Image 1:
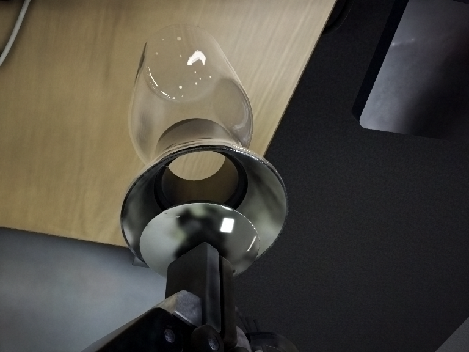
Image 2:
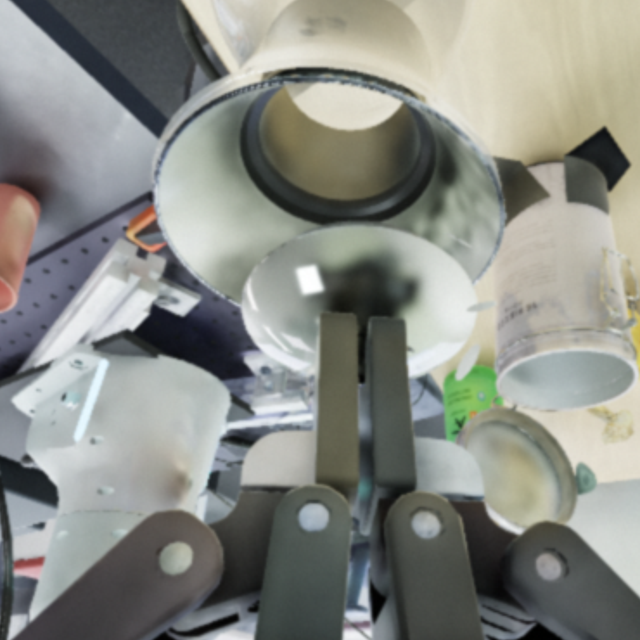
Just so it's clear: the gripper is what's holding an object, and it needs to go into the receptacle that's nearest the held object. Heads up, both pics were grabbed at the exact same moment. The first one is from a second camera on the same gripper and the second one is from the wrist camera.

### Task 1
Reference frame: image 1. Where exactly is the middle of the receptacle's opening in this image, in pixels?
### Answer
(207, 220)
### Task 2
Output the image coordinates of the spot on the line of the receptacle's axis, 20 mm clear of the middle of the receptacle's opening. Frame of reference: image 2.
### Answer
(324, 299)
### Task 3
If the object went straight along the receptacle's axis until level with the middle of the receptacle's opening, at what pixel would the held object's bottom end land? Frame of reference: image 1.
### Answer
(197, 210)
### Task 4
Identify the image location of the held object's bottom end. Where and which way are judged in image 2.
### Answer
(360, 294)
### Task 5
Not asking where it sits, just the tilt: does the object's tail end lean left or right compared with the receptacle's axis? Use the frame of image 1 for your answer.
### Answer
Left
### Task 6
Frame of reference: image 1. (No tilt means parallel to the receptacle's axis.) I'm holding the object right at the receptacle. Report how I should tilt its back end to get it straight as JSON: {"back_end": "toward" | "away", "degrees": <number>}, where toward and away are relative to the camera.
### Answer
{"back_end": "toward", "degrees": 4}
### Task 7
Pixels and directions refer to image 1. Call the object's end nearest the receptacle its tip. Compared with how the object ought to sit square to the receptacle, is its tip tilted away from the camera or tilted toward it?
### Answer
Toward it
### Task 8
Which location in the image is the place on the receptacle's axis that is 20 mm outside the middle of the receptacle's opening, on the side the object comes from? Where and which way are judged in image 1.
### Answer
(212, 248)
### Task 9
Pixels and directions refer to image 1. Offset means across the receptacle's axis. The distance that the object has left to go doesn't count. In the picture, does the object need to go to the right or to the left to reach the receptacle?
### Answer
It needs to go to the right.
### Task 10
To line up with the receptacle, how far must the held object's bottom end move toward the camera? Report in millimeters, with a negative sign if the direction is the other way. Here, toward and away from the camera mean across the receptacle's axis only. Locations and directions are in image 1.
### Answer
-7
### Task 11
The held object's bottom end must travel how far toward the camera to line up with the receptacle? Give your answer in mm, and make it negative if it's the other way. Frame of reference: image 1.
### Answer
-7
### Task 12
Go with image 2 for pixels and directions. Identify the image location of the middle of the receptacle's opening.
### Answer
(329, 231)
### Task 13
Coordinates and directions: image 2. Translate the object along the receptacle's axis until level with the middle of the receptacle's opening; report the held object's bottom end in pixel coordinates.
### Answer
(362, 236)
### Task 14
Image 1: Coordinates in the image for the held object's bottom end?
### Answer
(200, 235)
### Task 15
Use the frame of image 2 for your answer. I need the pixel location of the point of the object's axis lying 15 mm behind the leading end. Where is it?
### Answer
(359, 346)
